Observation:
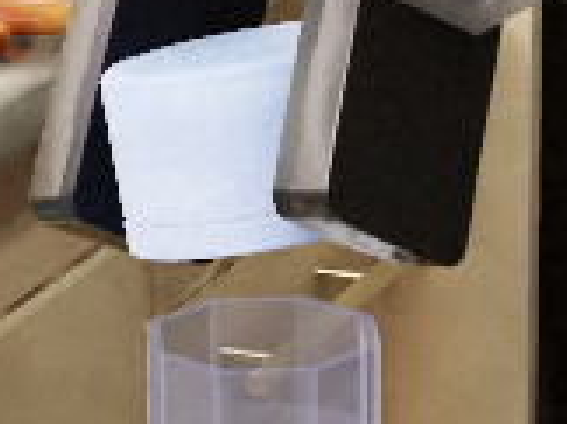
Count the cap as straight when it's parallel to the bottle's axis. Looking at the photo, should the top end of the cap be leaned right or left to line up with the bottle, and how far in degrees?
Right, 10.1°
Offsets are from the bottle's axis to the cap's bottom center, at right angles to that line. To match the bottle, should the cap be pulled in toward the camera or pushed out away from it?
Pulled in
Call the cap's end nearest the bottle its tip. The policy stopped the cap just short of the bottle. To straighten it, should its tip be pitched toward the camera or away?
Its tip should be pitched away from the camera.
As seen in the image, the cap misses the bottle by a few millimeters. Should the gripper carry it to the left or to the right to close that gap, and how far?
To the left, 1.6 mm
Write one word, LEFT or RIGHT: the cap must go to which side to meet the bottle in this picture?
LEFT
